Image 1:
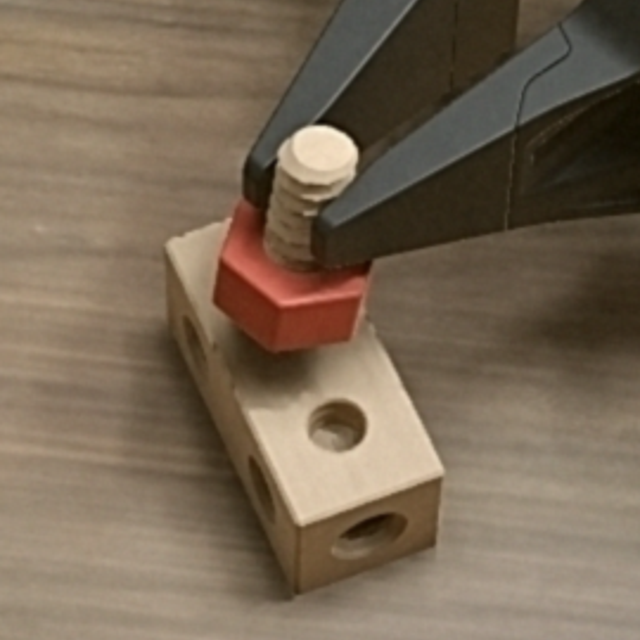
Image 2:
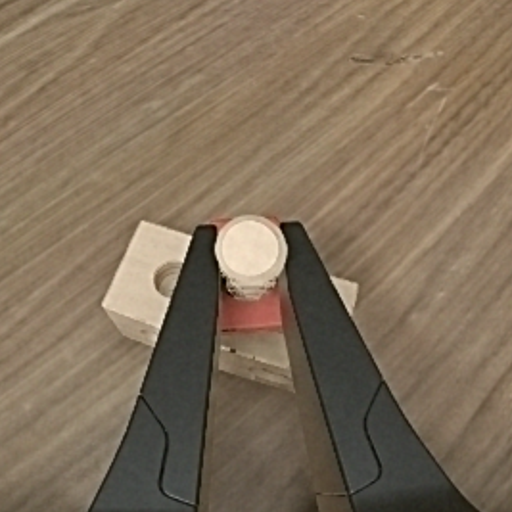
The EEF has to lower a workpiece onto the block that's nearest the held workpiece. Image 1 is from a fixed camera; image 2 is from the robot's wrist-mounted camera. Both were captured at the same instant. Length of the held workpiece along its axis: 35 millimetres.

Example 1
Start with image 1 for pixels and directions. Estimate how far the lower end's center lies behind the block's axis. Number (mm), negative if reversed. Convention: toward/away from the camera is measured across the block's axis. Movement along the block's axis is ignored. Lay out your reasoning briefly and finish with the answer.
Image 1: lower end at (291, 293), block at (301, 353)
Image 2: lower end at (246, 282), block at (230, 297)
Let g be the gap along the axis, d the offset away from image 1's camera, and s the offset to the right in image 1
s ≈ -1.9 mm
In image 1 it looks 9.8 mm out along the axis: 0.51 g + 0.86 d = 9.8
In image 2 it looks 2.9 mm out along the axis: 0.34 g - 0.71 d - 0.62 s = 2.9
Solving: g = 12.9 mm, d = 3.7 mm
Answer: 3.7

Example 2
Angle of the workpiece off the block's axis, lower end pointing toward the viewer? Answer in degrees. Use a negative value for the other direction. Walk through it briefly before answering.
If it were straight, the workpiece would be seen about 31° from end-on
It's seen about 41° from end-on
Its upper end leans 41 - 31 = 10° away from the viewer, so its lower end points toward the viewer
Answer: 10

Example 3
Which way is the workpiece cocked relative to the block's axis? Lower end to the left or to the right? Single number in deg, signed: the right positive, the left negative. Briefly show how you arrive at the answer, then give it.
Lower end at (291, 293)
30 mm back along its center line: (315, 170)
If it were straight, that would be at (292, 194)
The difference has a component of 22.2 px to the right
At about 6.36 px/mm, that's 22.2 / 6.36 = 3.5 mm
Its upper end leans asin(3.5 / 30) = 7° that way, so its lower end points to the left
Answer: -7

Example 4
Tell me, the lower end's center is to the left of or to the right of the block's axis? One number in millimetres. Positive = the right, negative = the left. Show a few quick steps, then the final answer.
Lower end at (291, 293), block at (301, 353)
Gap along the axis ≈ 12.8 mm
Pushed straight on, it lands at (290, 333)
Its miss has a component of 11.7 px to the left
Scale that way ≈ 6.0 px/mm
Offset = 11.7 / 6.0 = 2.0 mm
Answer: -2.0
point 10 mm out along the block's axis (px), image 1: (302, 322)
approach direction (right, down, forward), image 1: [0.05, 0.49, 0.87]
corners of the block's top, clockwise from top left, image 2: (140, 217), (360, 282), (334, 381), (99, 305)
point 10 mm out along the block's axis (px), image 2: (228, 282)
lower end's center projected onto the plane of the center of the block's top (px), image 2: (247, 301)

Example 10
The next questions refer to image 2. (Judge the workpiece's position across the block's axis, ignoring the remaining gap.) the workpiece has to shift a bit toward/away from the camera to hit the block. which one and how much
away, 1.4 mm
